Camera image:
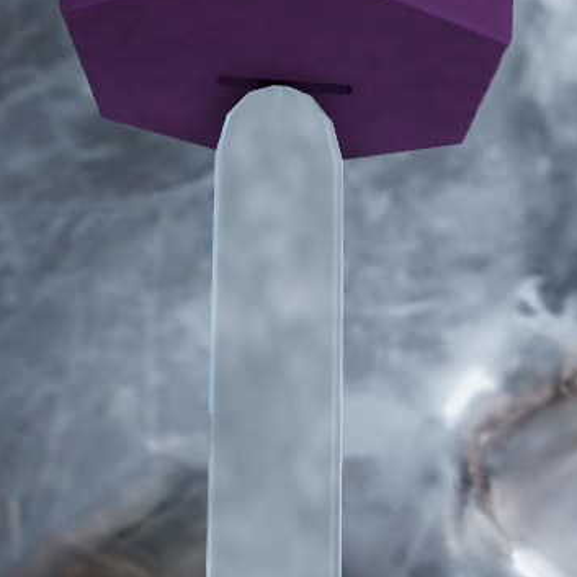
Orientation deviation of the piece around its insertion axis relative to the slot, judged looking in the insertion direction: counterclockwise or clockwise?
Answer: clockwise

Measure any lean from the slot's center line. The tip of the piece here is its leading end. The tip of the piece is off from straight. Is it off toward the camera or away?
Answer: toward

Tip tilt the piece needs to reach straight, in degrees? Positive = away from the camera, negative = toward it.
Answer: +3°

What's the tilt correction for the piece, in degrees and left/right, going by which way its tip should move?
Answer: 4° right

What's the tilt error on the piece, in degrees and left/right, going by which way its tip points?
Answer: 4° left
